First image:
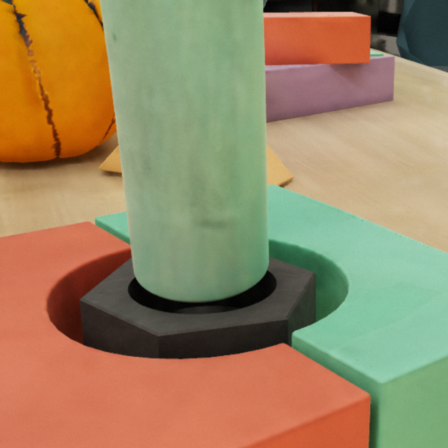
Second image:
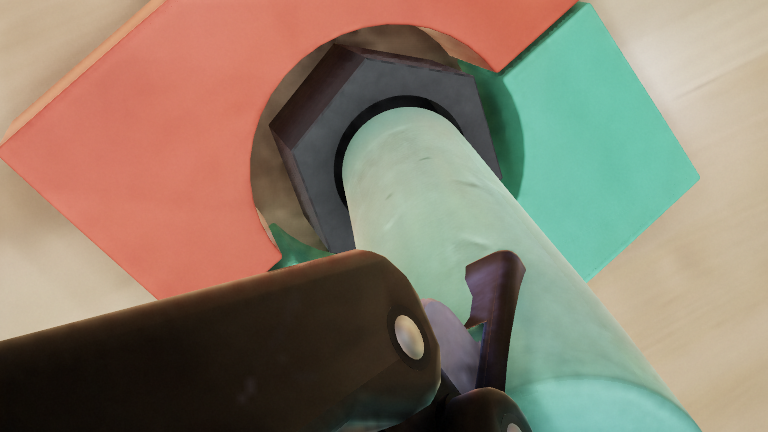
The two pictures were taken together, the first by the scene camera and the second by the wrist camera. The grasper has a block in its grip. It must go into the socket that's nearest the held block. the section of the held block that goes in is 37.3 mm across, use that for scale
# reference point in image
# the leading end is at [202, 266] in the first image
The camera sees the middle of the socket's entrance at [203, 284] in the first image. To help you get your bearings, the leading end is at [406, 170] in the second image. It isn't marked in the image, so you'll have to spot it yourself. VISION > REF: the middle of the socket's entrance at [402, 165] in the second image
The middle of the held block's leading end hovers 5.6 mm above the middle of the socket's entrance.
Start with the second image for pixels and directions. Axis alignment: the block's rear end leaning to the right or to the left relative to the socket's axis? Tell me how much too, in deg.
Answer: left, 11.7°
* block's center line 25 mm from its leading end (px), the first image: [196, 188]
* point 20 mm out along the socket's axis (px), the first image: [200, 217]
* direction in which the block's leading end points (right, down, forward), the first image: [-0.06, 0.85, 0.53]
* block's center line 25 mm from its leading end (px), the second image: [418, 195]
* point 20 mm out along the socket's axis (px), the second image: [425, 183]
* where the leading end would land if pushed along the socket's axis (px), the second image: [400, 165]
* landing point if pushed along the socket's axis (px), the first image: [203, 285]
